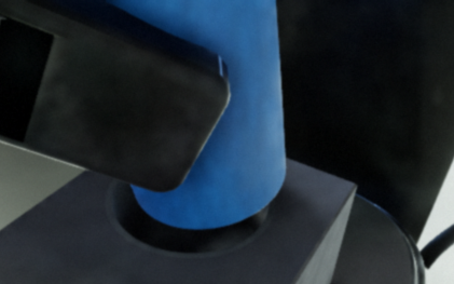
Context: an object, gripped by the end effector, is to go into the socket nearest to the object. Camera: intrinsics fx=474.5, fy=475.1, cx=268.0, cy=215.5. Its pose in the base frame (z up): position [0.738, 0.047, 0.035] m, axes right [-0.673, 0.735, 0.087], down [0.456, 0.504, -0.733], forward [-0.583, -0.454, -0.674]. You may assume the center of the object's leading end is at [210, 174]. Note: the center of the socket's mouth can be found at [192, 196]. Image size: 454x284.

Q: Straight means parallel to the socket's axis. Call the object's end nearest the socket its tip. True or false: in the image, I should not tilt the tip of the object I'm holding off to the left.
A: False
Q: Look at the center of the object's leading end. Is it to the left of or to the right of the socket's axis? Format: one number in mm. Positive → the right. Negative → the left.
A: 4
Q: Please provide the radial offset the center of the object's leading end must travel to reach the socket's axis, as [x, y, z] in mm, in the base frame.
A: [2.4, -3.0, 0.0]
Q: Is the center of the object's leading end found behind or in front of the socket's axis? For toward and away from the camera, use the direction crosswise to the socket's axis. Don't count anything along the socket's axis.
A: in front
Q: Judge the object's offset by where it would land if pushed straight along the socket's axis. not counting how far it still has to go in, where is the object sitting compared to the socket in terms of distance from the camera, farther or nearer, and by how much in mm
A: nearer, 1 mm
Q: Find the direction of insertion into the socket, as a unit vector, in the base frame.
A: [0.00, 0.00, -1.00]
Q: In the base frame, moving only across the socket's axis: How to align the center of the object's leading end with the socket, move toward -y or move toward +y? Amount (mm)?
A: 3 mm -y
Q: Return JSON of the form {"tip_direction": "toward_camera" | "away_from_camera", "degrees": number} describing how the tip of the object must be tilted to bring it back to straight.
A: {"tip_direction": "toward_camera", "degrees": 3}
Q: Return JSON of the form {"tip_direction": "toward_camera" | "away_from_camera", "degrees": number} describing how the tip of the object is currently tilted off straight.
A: {"tip_direction": "away_from_camera", "degrees": 3}
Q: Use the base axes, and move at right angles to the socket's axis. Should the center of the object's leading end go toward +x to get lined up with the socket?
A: yes
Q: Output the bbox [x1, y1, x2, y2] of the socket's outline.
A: [111, 151, 269, 252]
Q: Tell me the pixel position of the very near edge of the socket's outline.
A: [191, 253]
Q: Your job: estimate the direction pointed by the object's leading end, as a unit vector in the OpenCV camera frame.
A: [0.09, 0.69, 0.72]
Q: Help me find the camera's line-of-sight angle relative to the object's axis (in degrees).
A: 50
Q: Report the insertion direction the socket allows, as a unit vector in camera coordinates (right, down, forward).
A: [-0.09, 0.73, 0.67]
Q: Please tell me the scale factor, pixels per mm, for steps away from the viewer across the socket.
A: 3.0
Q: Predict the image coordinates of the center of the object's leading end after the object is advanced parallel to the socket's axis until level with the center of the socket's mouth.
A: [210, 198]
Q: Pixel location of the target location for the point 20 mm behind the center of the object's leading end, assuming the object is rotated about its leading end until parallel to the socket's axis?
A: [210, 85]
